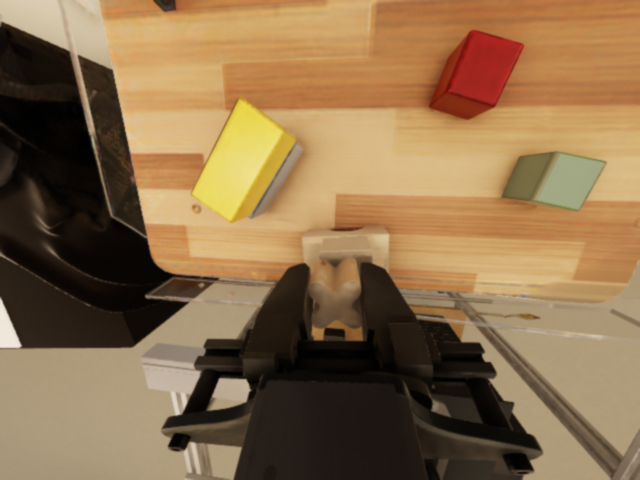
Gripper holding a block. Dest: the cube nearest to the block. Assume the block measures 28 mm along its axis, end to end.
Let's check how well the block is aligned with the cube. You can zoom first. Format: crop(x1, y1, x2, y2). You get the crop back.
crop(300, 230, 420, 350)
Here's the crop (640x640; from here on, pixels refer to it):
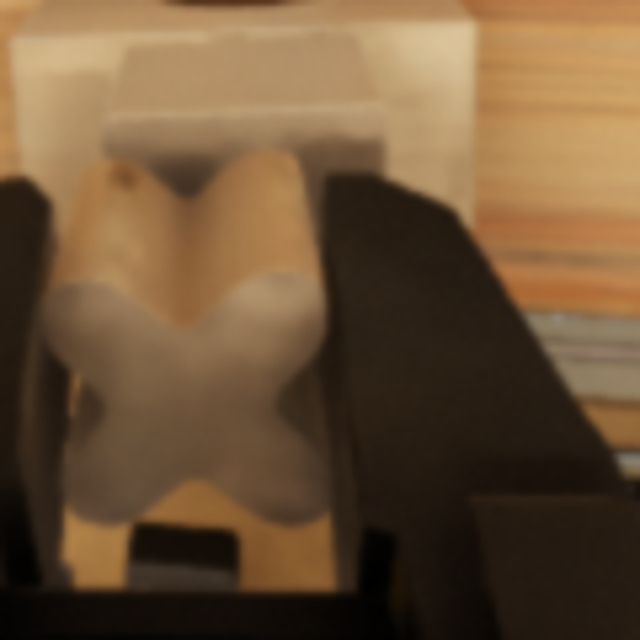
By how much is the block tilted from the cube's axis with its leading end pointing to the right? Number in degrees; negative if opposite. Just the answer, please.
-1.4
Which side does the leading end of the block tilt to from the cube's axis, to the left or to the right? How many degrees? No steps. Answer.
left, 1.4°
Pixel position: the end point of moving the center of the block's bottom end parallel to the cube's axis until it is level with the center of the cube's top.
[194, 250]
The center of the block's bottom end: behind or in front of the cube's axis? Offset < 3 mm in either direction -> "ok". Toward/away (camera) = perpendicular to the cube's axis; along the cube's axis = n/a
ok
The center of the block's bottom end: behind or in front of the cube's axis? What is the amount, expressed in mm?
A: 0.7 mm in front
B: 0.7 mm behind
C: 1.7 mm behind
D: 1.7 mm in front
C
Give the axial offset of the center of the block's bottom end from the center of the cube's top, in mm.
2.5 mm
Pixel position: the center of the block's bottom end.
[193, 260]
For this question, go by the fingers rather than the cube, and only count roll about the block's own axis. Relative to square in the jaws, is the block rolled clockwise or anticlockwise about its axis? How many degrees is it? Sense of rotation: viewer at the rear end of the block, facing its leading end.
anticlockwise, 1.8°
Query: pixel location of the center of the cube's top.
[247, 239]
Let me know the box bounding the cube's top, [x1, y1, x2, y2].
[97, 104, 393, 362]
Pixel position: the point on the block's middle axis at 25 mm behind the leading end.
[189, 387]
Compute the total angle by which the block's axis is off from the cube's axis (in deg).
1.4°
